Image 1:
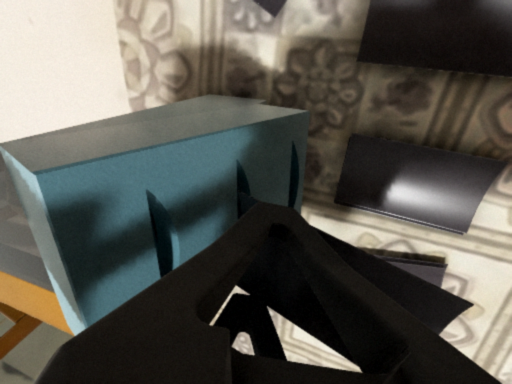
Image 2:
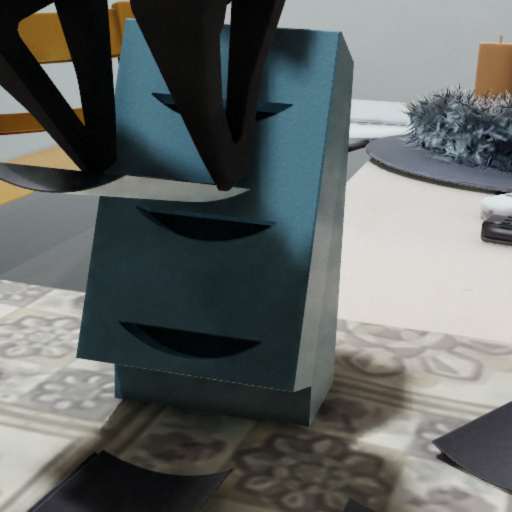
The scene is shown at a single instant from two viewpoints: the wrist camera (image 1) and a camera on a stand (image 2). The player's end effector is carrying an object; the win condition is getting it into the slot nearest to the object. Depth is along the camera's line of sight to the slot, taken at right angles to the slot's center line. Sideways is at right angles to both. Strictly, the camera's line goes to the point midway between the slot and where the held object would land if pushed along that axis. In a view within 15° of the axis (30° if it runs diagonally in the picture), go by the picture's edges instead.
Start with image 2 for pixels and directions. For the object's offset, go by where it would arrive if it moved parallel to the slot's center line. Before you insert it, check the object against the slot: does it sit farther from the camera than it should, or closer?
Farther

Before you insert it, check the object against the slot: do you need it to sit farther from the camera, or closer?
Closer

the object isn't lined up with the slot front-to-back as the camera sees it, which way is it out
back, away from the camera

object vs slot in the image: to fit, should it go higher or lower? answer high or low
low

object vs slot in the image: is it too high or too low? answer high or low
high

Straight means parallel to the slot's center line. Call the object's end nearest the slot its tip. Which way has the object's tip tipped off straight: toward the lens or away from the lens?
Toward the lens, by 7°.

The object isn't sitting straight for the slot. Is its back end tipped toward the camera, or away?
Away

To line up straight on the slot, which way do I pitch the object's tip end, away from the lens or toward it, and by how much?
Away from the lens, 7°

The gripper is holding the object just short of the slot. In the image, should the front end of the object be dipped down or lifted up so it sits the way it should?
down
